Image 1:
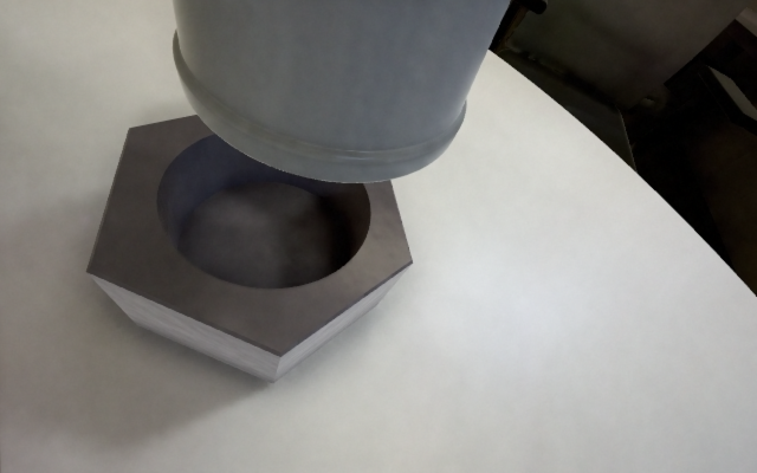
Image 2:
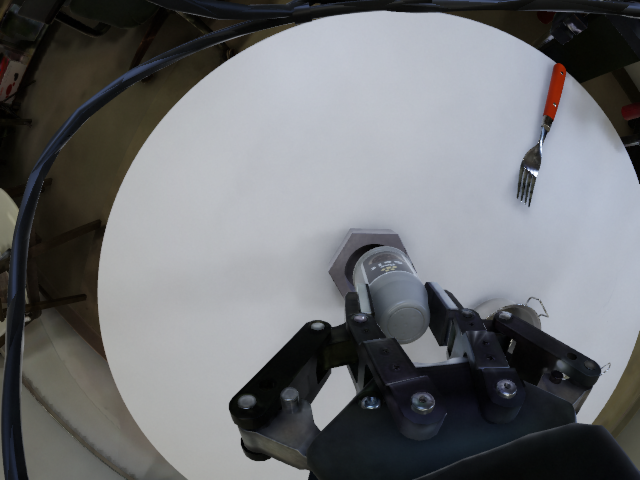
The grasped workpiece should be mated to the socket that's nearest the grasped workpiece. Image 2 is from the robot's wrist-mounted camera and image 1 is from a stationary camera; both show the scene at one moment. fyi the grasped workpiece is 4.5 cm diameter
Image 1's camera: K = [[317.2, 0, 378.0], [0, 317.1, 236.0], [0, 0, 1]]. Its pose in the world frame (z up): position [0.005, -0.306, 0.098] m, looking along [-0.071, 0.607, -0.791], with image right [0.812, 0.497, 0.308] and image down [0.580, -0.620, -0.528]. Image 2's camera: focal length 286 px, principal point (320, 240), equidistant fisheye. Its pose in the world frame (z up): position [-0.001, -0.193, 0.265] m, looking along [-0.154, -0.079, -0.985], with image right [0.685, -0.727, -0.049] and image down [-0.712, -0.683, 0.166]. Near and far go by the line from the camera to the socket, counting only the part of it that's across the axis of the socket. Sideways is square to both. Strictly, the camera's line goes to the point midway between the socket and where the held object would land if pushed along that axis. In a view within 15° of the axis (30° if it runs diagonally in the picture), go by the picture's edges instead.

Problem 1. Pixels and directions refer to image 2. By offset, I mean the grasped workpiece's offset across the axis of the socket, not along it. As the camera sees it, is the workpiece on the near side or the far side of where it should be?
the near side
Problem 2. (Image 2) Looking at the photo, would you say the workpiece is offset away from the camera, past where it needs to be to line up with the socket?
No
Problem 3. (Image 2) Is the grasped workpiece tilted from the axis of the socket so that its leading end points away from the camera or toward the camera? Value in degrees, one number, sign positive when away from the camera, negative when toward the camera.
-4
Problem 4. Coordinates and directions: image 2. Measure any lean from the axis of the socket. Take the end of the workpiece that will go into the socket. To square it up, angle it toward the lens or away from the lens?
Away from the lens
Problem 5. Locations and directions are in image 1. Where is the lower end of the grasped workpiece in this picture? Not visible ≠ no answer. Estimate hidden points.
(332, 86)
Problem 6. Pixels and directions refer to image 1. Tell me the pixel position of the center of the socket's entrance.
(275, 196)
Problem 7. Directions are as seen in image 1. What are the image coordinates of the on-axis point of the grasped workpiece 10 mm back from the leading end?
(340, 23)
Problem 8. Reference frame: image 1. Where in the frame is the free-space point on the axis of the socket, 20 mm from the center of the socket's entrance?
(280, 133)
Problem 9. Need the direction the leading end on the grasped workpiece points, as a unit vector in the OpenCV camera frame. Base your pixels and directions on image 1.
[-0.24, 0.52, 0.82]
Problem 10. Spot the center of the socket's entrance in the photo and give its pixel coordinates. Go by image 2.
(373, 272)
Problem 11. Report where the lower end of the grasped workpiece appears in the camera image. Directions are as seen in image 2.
(383, 275)
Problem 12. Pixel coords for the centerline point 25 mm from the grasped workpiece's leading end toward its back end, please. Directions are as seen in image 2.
(389, 288)
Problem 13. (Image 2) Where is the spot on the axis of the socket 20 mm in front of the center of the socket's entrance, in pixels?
(376, 279)
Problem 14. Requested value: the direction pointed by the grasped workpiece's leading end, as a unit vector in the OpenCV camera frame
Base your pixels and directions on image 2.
[0.04, -0.23, 0.97]
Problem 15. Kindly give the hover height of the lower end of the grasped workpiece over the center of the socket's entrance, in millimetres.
33
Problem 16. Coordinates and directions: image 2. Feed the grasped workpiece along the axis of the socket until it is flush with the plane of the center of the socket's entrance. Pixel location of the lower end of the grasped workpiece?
(376, 264)
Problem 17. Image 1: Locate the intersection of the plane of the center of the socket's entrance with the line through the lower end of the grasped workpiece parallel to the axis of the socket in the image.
(307, 204)
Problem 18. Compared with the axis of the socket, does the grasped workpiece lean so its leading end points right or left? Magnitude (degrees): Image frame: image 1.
4° right
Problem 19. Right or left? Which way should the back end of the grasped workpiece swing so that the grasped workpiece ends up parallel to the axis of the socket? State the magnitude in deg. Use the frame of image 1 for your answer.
4° right
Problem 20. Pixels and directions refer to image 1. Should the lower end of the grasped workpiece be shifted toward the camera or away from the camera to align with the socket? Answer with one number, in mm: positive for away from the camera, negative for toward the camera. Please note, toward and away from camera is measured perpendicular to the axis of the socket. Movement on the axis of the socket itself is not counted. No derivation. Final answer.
1
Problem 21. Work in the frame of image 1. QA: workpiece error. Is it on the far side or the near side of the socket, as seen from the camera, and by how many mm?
Near side, 1 mm
